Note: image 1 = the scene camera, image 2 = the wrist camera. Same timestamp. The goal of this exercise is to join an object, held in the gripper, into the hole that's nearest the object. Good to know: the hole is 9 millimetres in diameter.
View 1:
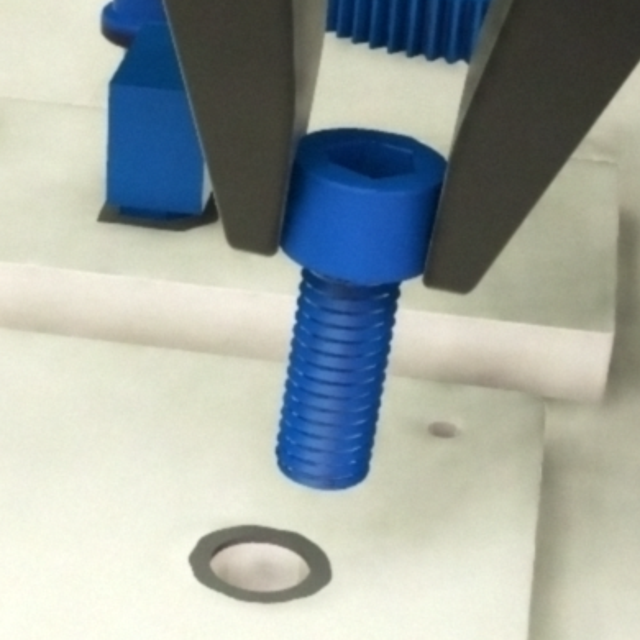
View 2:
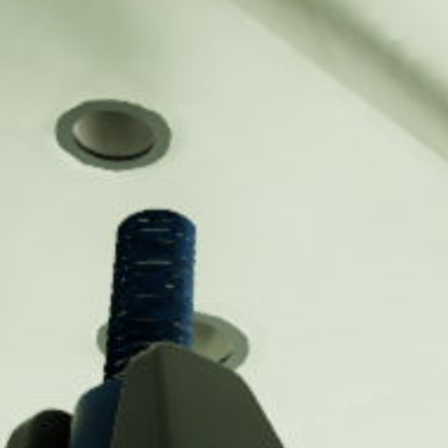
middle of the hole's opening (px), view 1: [260, 563]
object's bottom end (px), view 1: [321, 465]
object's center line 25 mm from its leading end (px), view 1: [365, 193]
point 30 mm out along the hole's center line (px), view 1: [283, 259]
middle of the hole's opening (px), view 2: [113, 136]
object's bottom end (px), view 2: [156, 230]
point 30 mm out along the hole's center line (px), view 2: [80, 387]
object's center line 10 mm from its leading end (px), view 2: [151, 314]
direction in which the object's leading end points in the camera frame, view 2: [0.00, -0.75, 0.66]
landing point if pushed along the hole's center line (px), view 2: [166, 131]
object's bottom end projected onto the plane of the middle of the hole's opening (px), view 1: [309, 591]

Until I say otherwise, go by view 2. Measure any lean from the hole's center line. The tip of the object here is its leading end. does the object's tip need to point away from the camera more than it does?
no

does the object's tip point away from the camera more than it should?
yes

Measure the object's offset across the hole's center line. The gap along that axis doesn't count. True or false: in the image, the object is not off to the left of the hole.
True

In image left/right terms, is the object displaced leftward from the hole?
No

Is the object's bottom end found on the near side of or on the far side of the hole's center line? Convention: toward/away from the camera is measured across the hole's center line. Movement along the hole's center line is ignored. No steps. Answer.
near side

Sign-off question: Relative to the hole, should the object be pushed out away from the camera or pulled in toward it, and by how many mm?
Out away from the camera, 2 mm
